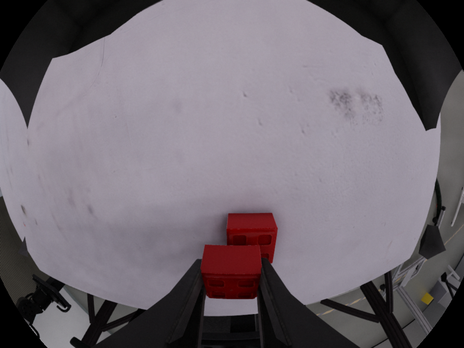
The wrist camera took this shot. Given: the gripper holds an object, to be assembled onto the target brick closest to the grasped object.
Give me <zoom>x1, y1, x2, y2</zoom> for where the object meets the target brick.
<zoom>160, 200, 290, 330</zoom>
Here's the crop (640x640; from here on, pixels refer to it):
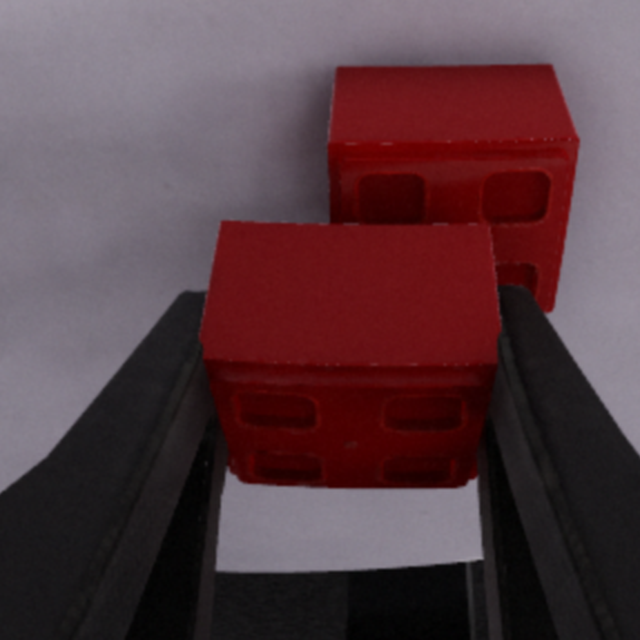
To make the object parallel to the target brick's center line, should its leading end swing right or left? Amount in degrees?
0.4 deg left
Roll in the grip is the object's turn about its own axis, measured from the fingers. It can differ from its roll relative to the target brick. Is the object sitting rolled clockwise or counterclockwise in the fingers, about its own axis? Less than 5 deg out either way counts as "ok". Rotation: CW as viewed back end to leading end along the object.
ok
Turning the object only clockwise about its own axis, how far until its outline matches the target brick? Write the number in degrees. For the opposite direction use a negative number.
-0.3
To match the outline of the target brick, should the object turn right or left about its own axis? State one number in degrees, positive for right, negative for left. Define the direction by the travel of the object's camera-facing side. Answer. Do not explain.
-0.3
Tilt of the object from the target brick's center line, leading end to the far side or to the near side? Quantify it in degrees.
10.3 deg to the near side
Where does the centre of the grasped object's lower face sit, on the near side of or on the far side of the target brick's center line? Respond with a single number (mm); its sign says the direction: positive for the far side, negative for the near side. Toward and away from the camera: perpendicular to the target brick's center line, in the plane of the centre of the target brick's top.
4
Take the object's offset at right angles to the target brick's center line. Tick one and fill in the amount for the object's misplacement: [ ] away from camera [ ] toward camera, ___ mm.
Away from camera, 4 mm
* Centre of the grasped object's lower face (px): [355, 299]
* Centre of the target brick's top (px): [450, 246]
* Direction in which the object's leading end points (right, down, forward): [0.03, -0.45, 0.89]
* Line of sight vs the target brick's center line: 41.6 deg
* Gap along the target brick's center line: 5 mm
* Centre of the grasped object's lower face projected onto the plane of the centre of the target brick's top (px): [356, 271]
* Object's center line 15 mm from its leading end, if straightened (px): [352, 388]
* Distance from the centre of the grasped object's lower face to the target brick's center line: 13 mm
